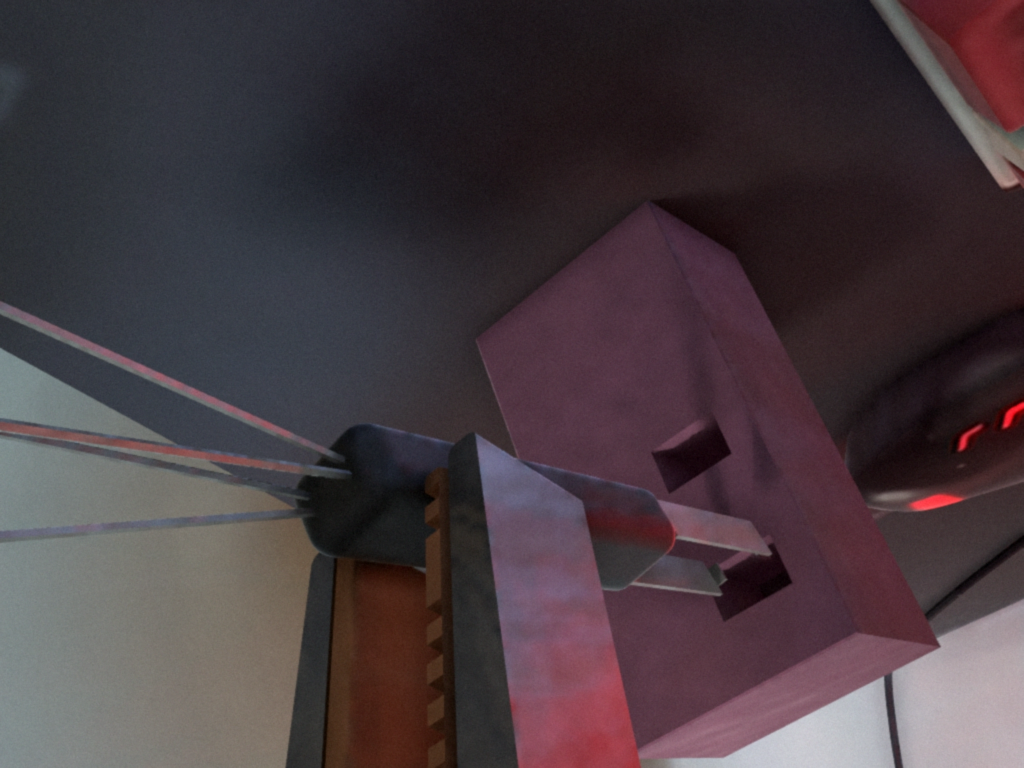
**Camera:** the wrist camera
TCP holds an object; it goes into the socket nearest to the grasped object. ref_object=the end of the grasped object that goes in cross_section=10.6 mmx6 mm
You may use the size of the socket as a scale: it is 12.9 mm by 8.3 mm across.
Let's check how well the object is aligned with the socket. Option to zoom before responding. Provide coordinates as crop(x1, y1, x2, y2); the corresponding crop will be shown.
crop(610, 470, 860, 720)
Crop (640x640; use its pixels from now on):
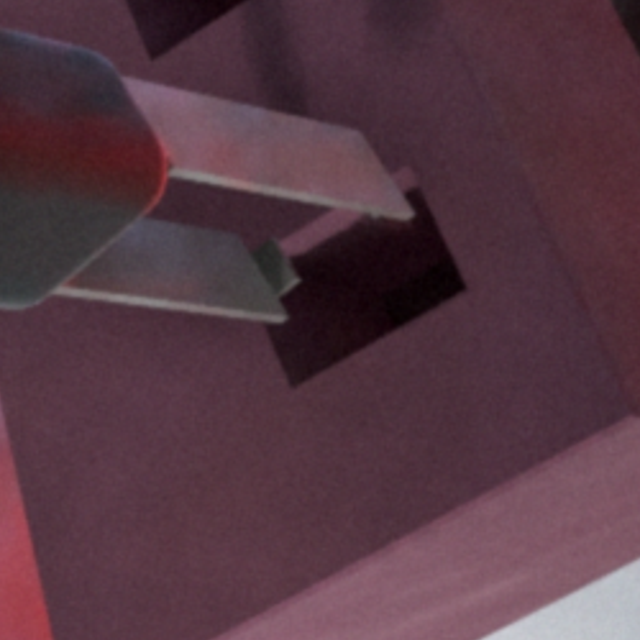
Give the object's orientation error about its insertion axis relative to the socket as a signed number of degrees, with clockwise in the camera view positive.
-8.1°
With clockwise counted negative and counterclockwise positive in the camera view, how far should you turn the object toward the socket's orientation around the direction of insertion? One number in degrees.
-8.1°
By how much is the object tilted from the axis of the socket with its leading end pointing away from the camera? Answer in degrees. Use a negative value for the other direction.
0.8
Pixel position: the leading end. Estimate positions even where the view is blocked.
(324, 228)
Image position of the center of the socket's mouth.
(350, 277)
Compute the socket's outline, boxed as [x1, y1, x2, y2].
[238, 163, 467, 390]
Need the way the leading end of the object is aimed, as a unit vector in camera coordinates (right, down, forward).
[0.63, 0.20, 0.75]
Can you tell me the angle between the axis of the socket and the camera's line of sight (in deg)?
29.4°
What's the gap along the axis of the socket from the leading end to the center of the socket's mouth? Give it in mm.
4.3 mm
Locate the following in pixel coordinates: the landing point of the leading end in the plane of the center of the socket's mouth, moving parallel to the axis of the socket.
(361, 236)
